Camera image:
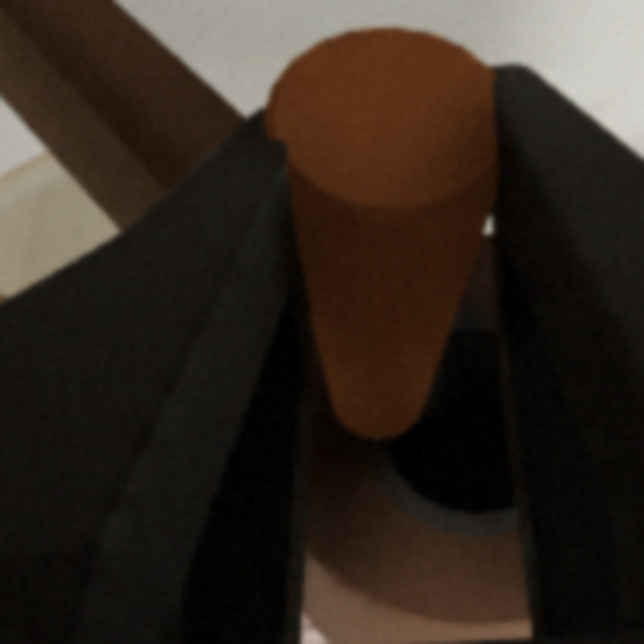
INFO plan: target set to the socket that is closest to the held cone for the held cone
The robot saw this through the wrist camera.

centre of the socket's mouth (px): (477,419)
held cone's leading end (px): (377,407)
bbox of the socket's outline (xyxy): [380, 330, 572, 512]
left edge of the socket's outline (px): (380,406)
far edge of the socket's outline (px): (489,329)
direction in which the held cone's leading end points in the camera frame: [-0.11, 0.58, 0.81]
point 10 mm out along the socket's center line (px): (486,379)
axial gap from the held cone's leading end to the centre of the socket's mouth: 1 mm
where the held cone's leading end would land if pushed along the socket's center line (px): (377,412)
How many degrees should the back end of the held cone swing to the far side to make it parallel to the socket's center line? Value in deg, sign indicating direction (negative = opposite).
-10
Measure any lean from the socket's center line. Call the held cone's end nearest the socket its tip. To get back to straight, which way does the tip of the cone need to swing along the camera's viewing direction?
Away from the camera
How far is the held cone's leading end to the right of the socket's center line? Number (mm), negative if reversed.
-9
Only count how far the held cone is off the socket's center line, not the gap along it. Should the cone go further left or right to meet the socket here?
right
